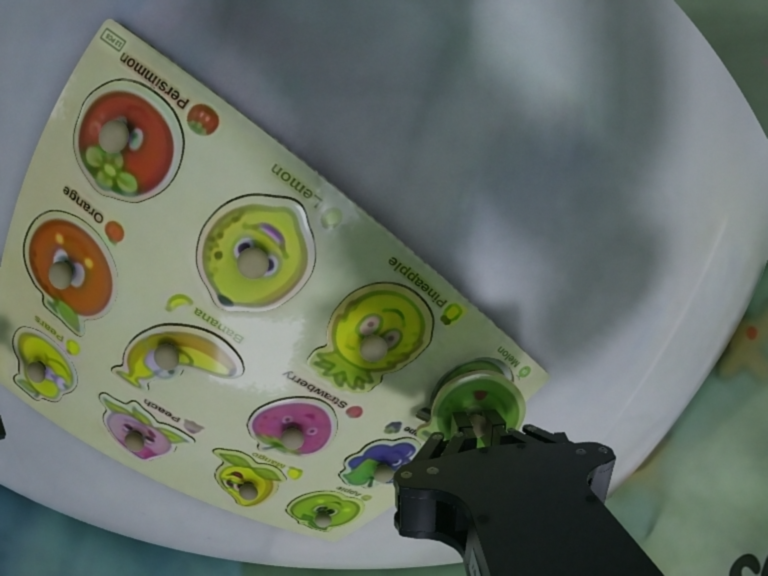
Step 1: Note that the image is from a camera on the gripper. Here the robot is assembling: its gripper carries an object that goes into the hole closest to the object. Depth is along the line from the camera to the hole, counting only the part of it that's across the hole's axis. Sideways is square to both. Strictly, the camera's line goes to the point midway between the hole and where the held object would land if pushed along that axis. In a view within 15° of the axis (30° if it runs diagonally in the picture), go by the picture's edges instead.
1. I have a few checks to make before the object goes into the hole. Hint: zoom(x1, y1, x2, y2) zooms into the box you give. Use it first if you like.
zoom(340, 280, 580, 520)
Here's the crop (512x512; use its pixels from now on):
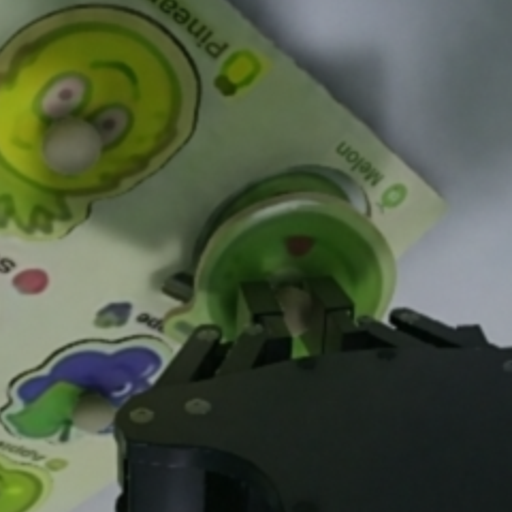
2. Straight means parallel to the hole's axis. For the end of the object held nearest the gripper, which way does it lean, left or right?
left
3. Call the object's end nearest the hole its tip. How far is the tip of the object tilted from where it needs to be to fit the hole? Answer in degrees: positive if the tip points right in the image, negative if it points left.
+4.1°
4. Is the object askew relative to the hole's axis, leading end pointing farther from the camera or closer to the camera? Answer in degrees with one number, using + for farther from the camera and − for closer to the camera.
16.7
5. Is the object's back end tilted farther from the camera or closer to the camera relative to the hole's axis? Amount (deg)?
16.7° closer
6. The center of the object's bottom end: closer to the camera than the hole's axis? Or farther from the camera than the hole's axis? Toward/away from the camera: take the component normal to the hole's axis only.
Closer
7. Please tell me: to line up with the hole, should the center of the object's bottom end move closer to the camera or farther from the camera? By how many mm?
3.5 mm farther
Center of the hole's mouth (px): (269, 259)
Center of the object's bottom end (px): (279, 301)
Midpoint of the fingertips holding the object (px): (282, 306)
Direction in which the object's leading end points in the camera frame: [0.01, -0.23, 0.97]
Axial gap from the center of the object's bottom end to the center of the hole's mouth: 17.3 mm
